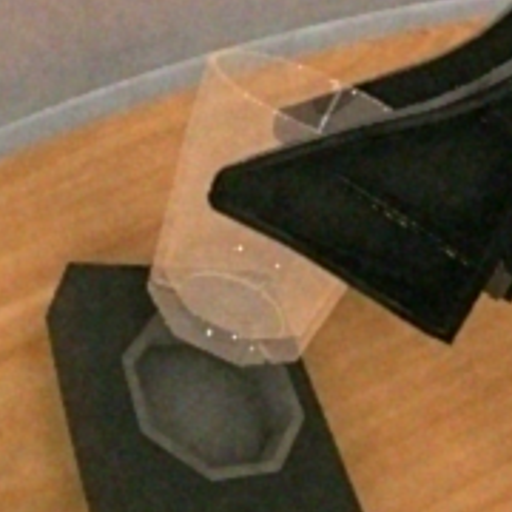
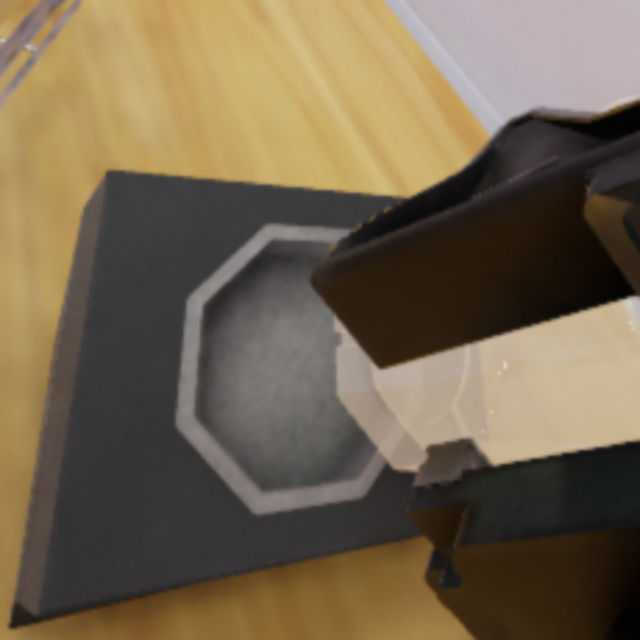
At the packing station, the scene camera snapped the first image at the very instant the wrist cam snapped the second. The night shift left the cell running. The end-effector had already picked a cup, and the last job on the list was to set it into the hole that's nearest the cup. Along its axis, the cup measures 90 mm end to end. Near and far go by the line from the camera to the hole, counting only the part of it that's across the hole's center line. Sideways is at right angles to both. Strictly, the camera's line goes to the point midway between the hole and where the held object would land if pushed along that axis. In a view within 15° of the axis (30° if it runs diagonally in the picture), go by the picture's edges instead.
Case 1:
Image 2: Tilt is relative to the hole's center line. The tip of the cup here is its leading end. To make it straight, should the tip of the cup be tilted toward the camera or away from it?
The tip should be tilted 15.7° away from the camera.
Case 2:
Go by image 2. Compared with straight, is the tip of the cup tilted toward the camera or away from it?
The tip is tilted 15.7° toward the camera.
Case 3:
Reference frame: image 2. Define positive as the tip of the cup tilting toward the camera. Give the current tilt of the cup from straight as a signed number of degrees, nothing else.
15.7
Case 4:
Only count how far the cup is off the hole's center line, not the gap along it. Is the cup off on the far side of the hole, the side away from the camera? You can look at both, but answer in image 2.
Yes
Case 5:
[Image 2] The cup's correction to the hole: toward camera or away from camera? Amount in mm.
Toward camera, 20.3 mm.
